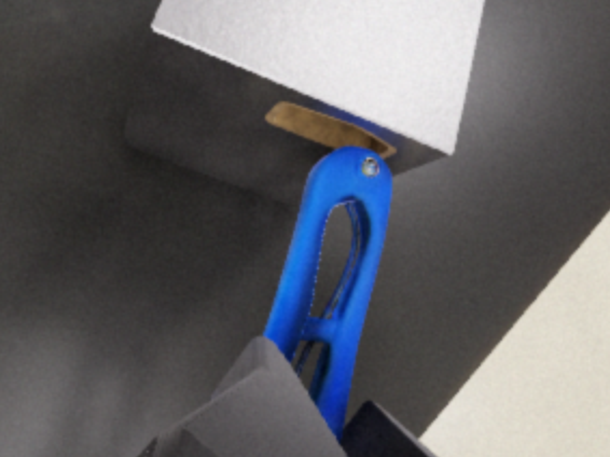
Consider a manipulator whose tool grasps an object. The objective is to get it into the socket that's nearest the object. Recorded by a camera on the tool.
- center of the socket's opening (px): (332, 132)
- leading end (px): (360, 150)
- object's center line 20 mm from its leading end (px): (337, 241)
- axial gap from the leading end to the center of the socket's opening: 1.3 mm
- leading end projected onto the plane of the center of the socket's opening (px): (362, 145)
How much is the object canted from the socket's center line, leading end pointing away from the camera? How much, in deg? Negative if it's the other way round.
-1
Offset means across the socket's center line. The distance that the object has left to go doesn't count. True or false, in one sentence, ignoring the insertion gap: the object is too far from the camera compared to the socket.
True, it is too far from the camera.
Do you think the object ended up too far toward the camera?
No
